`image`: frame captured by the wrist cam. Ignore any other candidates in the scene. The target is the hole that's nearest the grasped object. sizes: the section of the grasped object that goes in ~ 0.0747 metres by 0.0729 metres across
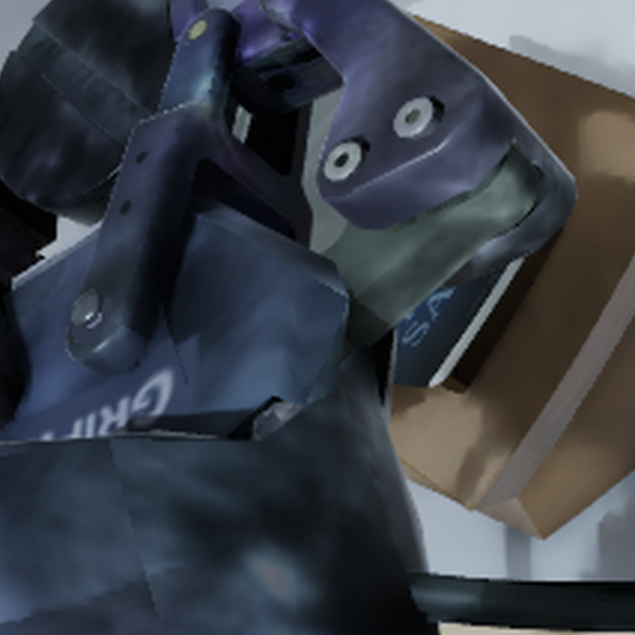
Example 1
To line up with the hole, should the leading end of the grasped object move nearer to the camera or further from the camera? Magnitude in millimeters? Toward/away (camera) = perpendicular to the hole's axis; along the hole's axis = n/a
nearer, 4.3 mm
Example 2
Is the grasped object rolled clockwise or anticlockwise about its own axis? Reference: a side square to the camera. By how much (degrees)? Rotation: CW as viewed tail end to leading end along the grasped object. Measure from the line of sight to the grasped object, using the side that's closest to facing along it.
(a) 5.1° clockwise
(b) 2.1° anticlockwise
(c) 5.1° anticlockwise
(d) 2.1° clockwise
a
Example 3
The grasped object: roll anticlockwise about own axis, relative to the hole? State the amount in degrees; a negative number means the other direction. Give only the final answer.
-0.9
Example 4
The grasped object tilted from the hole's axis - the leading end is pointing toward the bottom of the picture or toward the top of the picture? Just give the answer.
down
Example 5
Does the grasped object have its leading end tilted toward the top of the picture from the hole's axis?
no
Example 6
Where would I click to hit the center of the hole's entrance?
(435,257)
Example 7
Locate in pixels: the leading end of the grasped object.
(418,252)
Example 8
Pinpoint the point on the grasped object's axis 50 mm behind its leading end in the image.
(352,219)
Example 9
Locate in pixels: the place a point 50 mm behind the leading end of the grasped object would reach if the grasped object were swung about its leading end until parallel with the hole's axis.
(348,228)
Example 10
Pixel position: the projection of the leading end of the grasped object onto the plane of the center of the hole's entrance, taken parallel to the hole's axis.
(425,254)
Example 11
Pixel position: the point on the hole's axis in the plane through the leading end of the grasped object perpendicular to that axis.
(428,255)
